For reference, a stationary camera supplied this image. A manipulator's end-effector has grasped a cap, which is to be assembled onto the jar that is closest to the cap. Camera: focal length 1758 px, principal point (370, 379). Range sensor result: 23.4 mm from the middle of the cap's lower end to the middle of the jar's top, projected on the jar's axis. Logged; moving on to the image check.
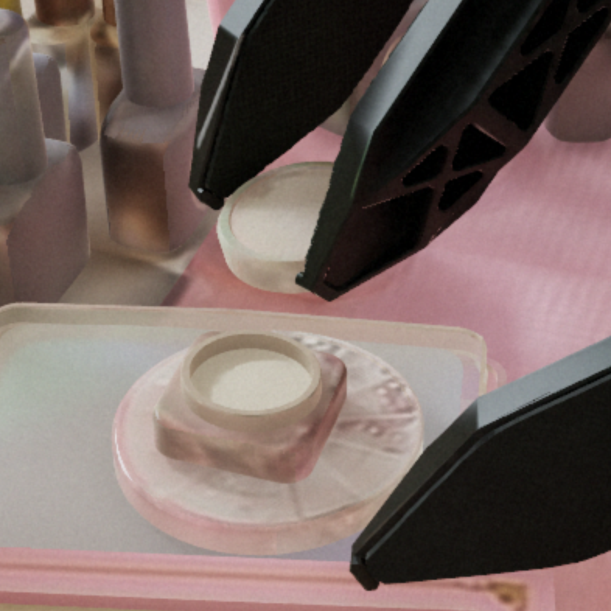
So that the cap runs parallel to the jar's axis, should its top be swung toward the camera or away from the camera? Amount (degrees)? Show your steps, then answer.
Lower end at (308, 238)
10 mm back along its center line: (297, 193)
If it were straight, that would be at (307, 191)
The difference has a component of 1.5 px toward the camera
At about 3.13 px/mm, that's 1.5 / 3.13 = 0.5 mm
Its top leans asin(0.5 / 10) = 3° that way, so its lower end points away from the camera
Answer: Away, 3 degrees
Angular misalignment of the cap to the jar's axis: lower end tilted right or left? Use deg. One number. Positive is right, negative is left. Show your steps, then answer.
Lower end at (308, 238)
10 mm back along its center line: (297, 193)
If it were straight, that would be at (307, 191)
The difference has a component of 10.6 px left
At about 5.75 px/mm, that's 10.6 / 5.75 = 1.8 mm
Its top leans asin(1.8 / 10) = 10° that way, so its lower end points right
Answer: +10
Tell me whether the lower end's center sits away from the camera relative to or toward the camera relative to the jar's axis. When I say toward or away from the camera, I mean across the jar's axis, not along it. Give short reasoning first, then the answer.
Lower end at (308, 238), jar at (250, 370)
Gap along the axis ≈ 23.4 mm
Pushed straight on, it lands at (310, 343)
Its miss has a component of 26.1 px away from the camera
Scale that way ≈ 3.35 px/mm
Offset = 26.1 / 3.35 = 7.8 mm
Answer: Away
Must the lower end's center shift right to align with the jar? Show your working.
Lower end at (308, 238), jar at (250, 370)
Gap along the axis ≈ 23.4 mm
Pushed straight on, it lands at (310, 343)
Its miss has a component of 60.5 px right
Scale that way ≈ 5.44 px/mm
Offset = 60.5 / 5.44 = 11.1 mm
Answer: No
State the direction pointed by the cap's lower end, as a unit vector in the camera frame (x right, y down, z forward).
[0.17, 0.73, 0.66]
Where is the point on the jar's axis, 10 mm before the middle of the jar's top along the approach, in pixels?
(248, 327)
